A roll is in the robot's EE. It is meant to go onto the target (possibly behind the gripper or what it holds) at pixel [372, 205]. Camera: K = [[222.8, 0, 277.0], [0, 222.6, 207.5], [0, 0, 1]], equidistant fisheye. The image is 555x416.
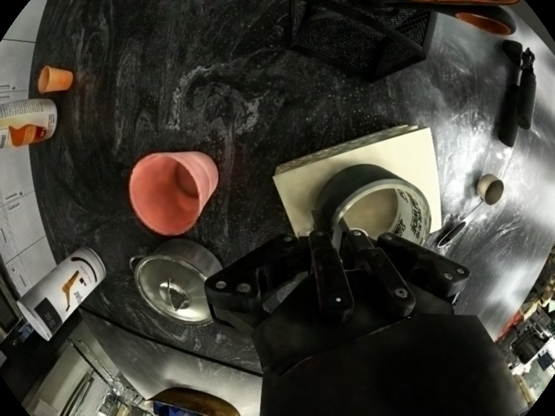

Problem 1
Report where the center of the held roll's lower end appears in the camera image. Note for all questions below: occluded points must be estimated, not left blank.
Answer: [361, 210]
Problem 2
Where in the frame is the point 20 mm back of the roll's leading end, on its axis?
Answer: [368, 220]
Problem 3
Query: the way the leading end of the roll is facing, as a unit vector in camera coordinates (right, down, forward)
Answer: [0.03, -0.38, 0.93]
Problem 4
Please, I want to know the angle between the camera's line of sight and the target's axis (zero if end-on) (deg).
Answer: 29
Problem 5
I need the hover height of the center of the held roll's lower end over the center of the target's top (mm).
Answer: 3.4
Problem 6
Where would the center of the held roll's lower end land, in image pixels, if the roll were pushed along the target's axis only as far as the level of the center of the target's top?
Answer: [360, 209]
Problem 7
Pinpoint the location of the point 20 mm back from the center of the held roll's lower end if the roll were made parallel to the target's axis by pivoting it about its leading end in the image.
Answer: [368, 219]
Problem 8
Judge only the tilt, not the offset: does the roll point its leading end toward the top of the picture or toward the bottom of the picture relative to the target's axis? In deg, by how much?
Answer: 2 deg up
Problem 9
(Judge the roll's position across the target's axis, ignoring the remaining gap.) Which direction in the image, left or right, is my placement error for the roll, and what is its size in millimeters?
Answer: Left, 12.0 mm
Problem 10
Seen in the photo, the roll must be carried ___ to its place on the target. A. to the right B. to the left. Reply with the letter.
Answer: A
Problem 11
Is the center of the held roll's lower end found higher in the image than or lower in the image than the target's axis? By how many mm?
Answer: 3.8 mm lower
